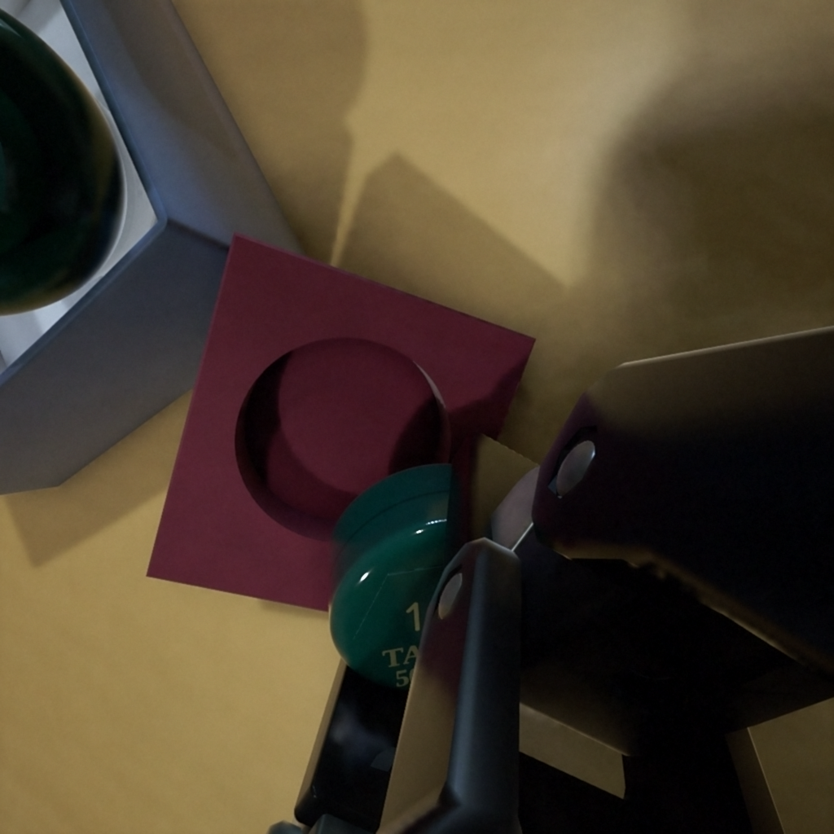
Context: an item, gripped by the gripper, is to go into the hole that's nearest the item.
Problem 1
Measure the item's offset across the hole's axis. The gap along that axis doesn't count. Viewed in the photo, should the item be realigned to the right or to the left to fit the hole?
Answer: Left
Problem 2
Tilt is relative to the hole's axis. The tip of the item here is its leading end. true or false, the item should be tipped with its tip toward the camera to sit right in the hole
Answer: false
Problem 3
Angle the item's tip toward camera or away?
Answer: away
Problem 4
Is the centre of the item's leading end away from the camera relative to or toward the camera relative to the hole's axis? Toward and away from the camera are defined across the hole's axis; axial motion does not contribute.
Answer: Away
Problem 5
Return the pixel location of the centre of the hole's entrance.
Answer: [346, 445]
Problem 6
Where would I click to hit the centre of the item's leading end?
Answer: [428, 546]
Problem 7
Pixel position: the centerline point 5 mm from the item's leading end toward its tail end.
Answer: [434, 564]
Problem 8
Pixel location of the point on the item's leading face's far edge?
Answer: [444, 612]
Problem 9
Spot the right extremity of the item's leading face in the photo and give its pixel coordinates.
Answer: [523, 519]
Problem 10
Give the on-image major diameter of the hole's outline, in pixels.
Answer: 216
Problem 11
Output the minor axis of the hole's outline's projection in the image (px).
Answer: 204
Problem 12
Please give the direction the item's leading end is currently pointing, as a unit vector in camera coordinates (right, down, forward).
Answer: [-0.19, -0.46, 0.87]
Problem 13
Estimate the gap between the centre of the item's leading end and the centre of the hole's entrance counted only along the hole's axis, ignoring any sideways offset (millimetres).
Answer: 7.4
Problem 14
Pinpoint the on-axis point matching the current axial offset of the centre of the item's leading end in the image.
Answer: [347, 457]
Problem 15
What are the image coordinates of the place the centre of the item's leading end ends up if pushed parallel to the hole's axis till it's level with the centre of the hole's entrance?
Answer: [422, 529]
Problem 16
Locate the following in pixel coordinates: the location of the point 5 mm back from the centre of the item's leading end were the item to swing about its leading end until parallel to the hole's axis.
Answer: [433, 559]
